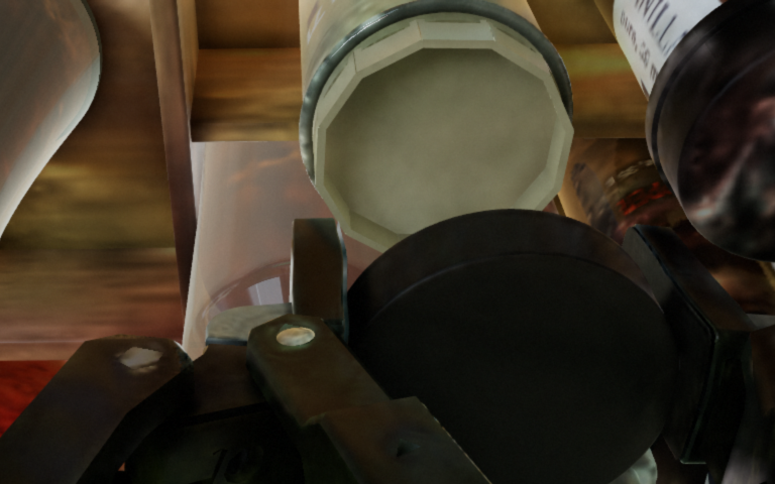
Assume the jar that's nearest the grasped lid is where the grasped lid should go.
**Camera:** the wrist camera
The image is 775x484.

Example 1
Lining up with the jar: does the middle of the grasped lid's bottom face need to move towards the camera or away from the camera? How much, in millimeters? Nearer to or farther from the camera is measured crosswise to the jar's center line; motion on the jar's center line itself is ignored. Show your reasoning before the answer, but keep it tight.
Leading end at (489, 352), jar at (442, 158)
Gap along the axis ≈ 34.3 mm
Pushed straight on, it lands at (458, 226)
Its miss has a component of 69.8 px away from the camera
Scale that way ≈ 4.79 px/mm
Offset = 69.8 / 4.79 = 14.6 mm
Answer: 14.6 mm towards

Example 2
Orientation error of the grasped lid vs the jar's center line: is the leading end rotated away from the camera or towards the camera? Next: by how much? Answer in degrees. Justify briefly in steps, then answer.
Leading end at (489, 352)
10 mm back along its center line: (501, 393)
If it were straight, that would be at (500, 397)
The difference has a component of 3.5 px towards the camera
At about 4.91 px/mm, that's 3.5 / 4.91 = 0.7 mm
Its rear end leans asin(0.7 / 10) = 4° that way, so its leading end points away from the camera
Answer: 4 deg away

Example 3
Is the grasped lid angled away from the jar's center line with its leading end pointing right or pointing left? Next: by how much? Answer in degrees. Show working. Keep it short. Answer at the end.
Leading end at (489, 352)
10 mm back along its center line: (501, 393)
If it were straight, that would be at (500, 397)
The difference has a component of 2.1 px right
At about 7.03 px/mm, that's 2.1 / 7.03 = 0.3 mm
Its rear end leans asin(0.3 / 10) = 2° that way, so its leading end points left
Answer: 2 deg left
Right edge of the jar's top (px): (572, 123)
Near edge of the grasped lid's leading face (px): (455, 215)
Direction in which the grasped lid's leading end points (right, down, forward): [0.00, -0.57, 0.82]
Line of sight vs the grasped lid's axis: 38 deg
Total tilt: 4 deg
